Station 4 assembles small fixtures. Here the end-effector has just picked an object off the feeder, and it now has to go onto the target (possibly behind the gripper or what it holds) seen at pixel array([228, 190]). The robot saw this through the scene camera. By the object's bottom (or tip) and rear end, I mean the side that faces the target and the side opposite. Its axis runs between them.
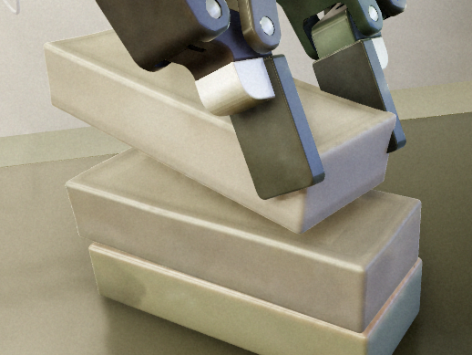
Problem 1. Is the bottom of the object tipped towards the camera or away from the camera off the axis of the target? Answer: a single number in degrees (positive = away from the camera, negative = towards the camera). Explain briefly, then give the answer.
If it were straight, the object would be seen about 67° from end-on
It's seen about 63° from end-on
Its rear end leans 67 - 63 = 4° towards the camera, so its bottom points away from the camera
Final answer: 4
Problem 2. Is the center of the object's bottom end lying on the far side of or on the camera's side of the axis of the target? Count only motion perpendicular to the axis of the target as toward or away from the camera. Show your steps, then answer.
Bottom at (204, 141), target at (228, 190)
Gap along the axis ≈ 16.3 mm
Pushed straight on, it lands at (208, 180)
Its miss has a component of 11.8 px away from the camera
Scale that way ≈ 1.2 px/mm
Offset = 11.8 / 1.2 = 9.8 mm
Final answer: Far side
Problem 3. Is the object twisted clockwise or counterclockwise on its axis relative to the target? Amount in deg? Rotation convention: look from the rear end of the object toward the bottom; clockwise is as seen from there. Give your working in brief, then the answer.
Across its bottom, its midline runs from (97, 91) to (345, 208)
Matched to the target, that would run from (81, 97) to (359, 197)
So it's rolled about 8° clockwise
Final answer: Clockwise, 8°
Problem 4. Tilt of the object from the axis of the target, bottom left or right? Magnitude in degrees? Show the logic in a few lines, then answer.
Bottom at (204, 141)
10 mm back along its center line: (204, 117)
If it were straight, that would be at (200, 116)
The difference has a component of 3.5 px right
At about 2.73 px/mm, that's 3.5 / 2.73 = 1.3 mm
Its rear end leans asin(1.3 / 10) = 7° that way, so its bottom points left
Final answer: Left, 7°
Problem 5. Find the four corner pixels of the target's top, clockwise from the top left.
(60, 183), (141, 137), (423, 197), (362, 270)
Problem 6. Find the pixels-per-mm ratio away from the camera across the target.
1.2
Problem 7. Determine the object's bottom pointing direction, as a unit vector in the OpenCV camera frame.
[-0.05, 0.84, 0.54]
